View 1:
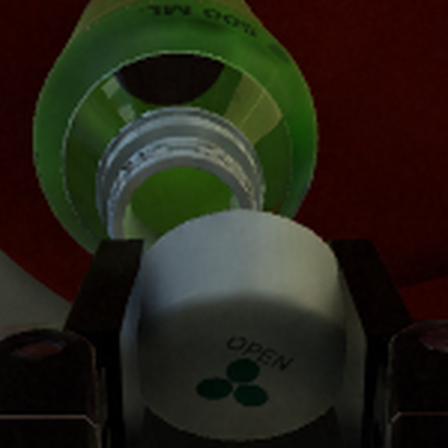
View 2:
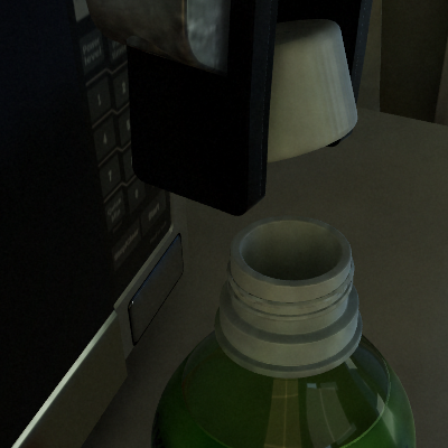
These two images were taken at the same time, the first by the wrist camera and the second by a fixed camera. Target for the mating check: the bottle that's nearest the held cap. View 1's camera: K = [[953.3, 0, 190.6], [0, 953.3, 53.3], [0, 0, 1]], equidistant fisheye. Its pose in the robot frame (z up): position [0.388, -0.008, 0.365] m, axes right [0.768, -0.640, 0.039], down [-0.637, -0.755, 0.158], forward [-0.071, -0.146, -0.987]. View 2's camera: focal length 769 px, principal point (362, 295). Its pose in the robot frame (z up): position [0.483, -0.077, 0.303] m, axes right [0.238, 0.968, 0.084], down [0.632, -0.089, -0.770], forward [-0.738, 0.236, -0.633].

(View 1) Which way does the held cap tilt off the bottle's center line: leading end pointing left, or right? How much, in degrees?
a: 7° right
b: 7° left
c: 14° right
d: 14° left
a

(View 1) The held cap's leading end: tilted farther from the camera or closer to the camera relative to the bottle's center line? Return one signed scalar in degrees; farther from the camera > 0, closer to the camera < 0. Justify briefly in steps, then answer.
If it were straight, the held cap would be seen about 24° from end-on
It's seen about 42° from end-on
Its tail end leans 42 - 24 = 18° farther from the camera, so its leading end points closer to the camera
Answer: -18

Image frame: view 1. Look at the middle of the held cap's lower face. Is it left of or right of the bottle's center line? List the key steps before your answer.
Leading end at (239, 287), bottle at (183, 224)
Gap along the axis ≈ 28.2 mm
Pushed straight on, it lands at (225, 223)
Its miss has a component of 41.7 px right
Scale that way ≈ 5.81 px/mm
Offset = 41.7 / 5.81 = 7.2 mm
Answer: right
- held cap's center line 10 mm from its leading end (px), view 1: (240, 335)
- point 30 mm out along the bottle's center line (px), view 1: (189, 294)
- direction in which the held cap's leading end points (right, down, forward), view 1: [0.03, -0.47, 0.88]
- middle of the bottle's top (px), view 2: (291, 248)
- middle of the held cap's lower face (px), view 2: (275, 139)
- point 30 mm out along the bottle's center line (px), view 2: (295, 114)
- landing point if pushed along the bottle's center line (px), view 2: (273, 266)
